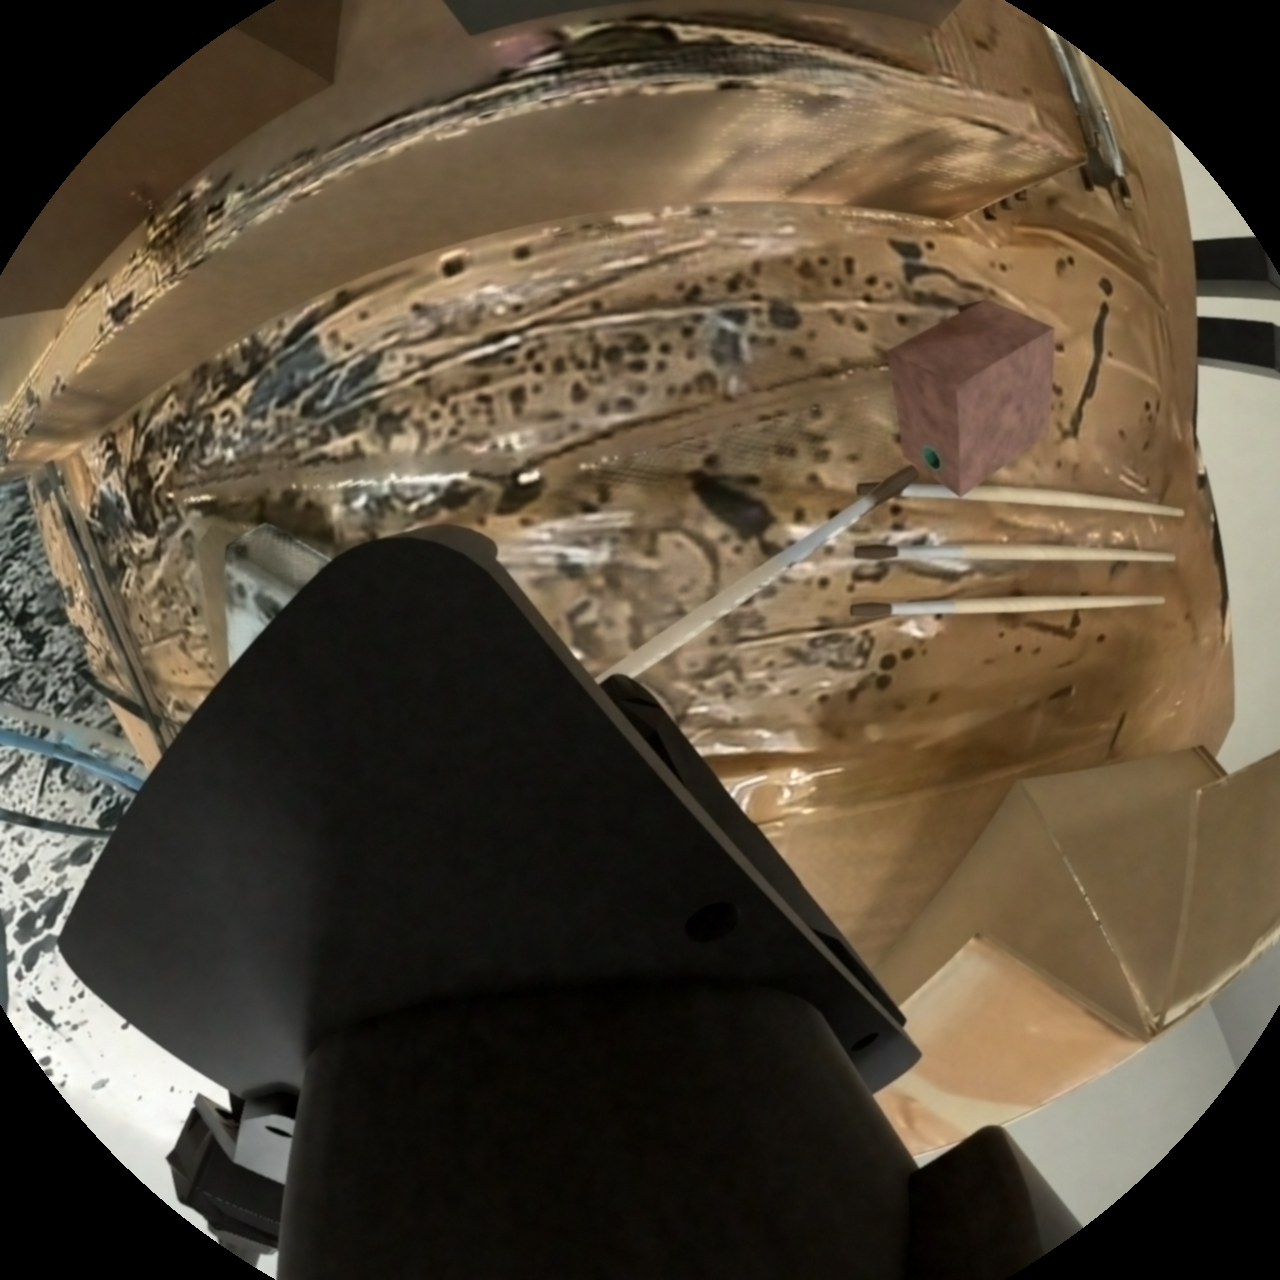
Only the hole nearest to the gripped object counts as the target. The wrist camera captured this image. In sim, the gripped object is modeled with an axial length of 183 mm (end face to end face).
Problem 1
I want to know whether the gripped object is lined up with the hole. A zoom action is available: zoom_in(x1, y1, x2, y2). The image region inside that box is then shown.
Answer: zoom_in(810, 350, 1020, 560)
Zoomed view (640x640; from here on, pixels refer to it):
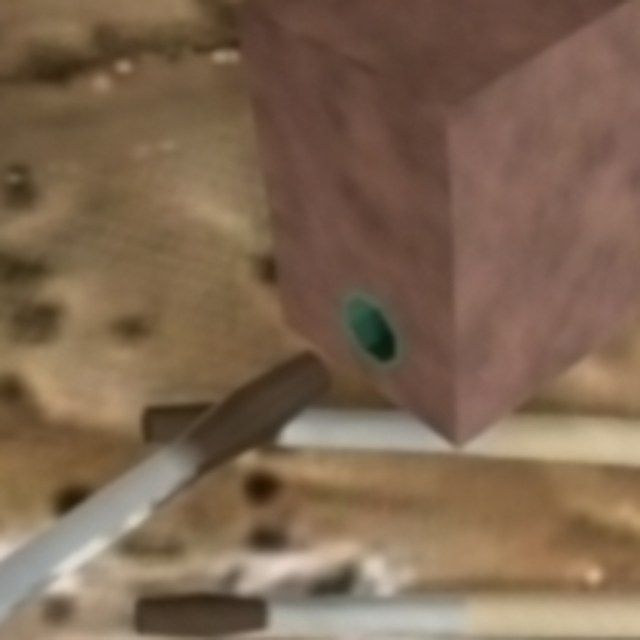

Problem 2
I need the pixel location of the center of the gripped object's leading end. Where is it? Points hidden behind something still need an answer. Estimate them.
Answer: x=316, y=369

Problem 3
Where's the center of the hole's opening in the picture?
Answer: x=371, y=330

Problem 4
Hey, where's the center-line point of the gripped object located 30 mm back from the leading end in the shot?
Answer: x=59, y=549

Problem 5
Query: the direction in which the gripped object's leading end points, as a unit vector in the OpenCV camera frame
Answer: [0.82, -0.56, -0.12]

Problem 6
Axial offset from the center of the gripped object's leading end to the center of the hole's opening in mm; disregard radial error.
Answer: 12.7 mm

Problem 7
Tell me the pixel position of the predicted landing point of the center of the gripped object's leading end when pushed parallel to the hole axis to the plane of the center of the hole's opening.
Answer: x=412, y=304

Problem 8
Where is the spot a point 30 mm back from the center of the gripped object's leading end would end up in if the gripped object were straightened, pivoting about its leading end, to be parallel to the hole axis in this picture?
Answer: x=55, y=544

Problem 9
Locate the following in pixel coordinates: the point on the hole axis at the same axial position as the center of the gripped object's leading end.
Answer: x=278, y=393

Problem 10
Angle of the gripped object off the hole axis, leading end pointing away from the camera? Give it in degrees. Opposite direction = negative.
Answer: 0

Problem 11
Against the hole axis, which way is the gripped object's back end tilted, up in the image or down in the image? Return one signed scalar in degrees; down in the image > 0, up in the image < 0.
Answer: +1

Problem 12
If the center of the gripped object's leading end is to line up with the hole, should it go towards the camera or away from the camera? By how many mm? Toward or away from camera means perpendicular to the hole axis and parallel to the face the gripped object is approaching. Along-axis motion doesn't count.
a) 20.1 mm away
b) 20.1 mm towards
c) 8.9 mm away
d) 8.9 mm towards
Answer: c

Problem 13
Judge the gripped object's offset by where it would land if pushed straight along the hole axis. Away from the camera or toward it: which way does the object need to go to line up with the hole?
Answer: away
